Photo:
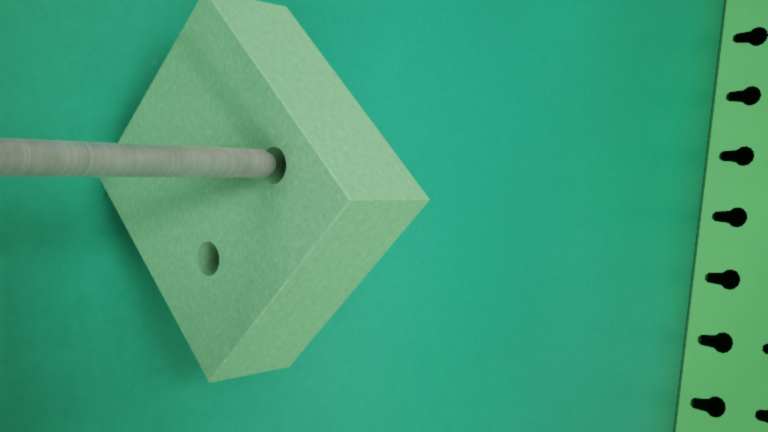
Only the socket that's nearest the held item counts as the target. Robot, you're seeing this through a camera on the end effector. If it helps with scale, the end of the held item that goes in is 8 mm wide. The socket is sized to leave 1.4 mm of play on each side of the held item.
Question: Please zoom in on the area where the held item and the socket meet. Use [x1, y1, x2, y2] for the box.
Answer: [190, 80, 330, 220]
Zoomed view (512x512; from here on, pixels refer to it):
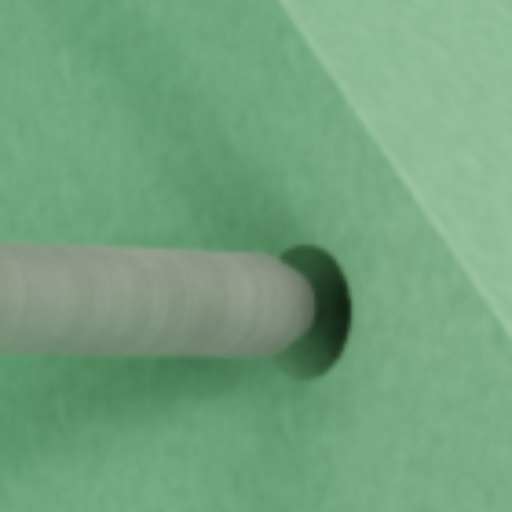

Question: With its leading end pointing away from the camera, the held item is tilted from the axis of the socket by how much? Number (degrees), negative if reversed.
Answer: 9
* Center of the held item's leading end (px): (288, 305)
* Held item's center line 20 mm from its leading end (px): (116, 301)
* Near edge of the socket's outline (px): (351, 313)
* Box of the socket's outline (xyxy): [259, 244, 351, 380]
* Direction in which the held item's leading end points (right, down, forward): [0.52, -0.03, 0.85]
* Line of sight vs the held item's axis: 39°
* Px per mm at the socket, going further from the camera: 8.6
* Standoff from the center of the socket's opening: 2.3 mm
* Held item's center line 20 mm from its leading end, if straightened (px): (85, 299)
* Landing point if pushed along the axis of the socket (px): (310, 306)
